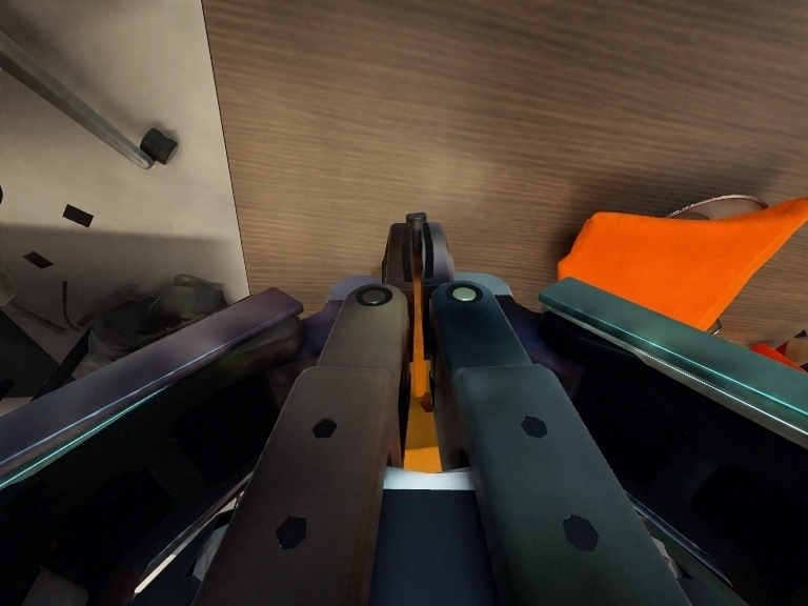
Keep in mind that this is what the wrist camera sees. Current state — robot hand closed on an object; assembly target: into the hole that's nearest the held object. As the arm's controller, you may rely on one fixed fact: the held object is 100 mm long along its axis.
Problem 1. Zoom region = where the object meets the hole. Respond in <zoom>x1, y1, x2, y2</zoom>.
<zoom>380, 330, 490, 440</zoom>
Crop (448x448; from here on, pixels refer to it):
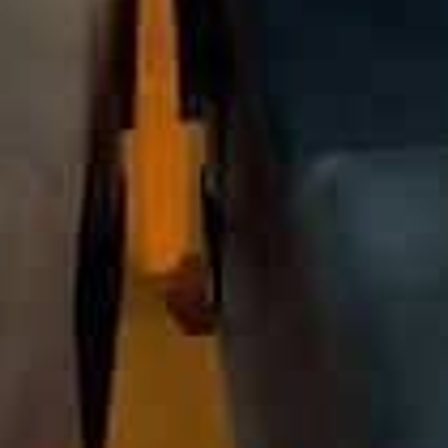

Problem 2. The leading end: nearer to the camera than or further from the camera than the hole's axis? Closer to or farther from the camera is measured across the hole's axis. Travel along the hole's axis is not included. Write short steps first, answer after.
Leading end at x=158, y=251, hole at x=202, y=292
Gap along the axis ≈ 12.0 mm
Pushed straight in, it lands at x=151, y=301
Its miss has a component of 18.7 px nearer to the camera
Scale that way ≈ 6.86 px/mm
Offset = 18.7 / 6.86 = 2.7 mm
Answer: Nearer

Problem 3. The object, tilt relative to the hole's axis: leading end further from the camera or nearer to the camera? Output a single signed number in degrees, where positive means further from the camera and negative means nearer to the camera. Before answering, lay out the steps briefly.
If it were straight, the object would be seen about 32° from end-on
It's seen about 30° from end-on
Its rear end leans 32 - 30 = 2° nearer to the camera, so its leading end points further from the camera
Answer: +2

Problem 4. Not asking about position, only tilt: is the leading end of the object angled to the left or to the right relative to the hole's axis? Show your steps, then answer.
Leading end at x=158, y=251
30 mm back along its center line: x=156, y=109
If it were straight, that would be at x=179, y=103
The difference has a component of 21.7 px to the left
At about 9.13 px/mm, that's 21.7 / 9.13 = 2.4 mm
Its rear end leans asin(2.4 / 30) = 5° that way, so its leading end points to the right
Answer: Right
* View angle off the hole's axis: 31 degrees
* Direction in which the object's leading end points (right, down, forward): [0.04, 0.71, 0.70]
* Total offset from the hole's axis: 7.1 mm
